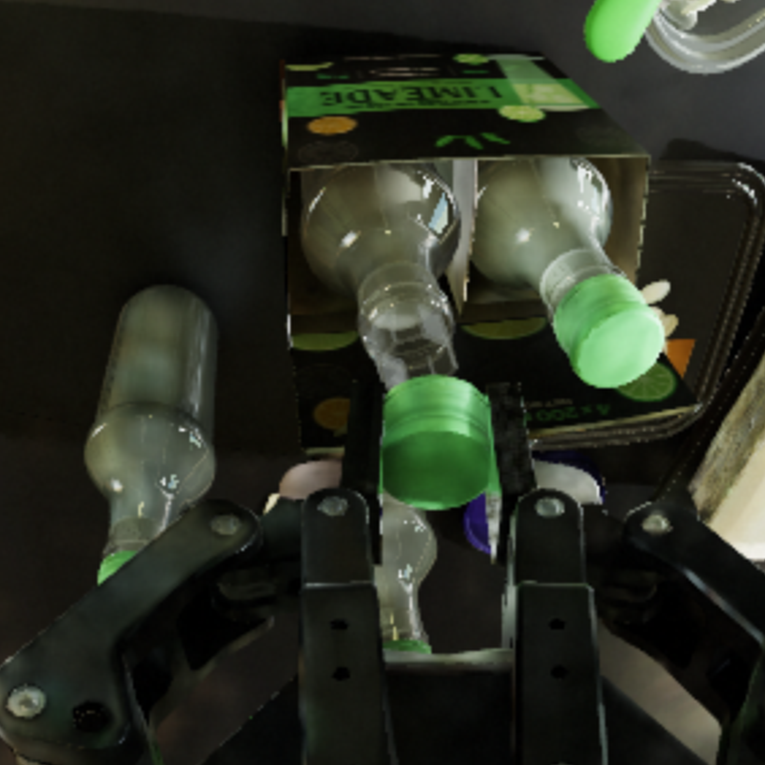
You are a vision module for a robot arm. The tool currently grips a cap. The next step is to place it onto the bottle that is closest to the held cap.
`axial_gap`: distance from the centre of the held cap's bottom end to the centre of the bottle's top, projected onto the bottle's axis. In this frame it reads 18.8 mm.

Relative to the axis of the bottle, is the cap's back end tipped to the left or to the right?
Left
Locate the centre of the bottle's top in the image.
(417, 366)
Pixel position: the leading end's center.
(433, 416)
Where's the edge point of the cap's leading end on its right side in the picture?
(489, 407)
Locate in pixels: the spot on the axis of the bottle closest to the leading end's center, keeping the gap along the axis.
(431, 417)
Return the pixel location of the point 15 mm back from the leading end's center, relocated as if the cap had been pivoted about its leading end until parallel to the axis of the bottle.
(446, 463)
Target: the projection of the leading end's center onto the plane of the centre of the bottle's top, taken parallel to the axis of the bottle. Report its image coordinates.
(419, 365)
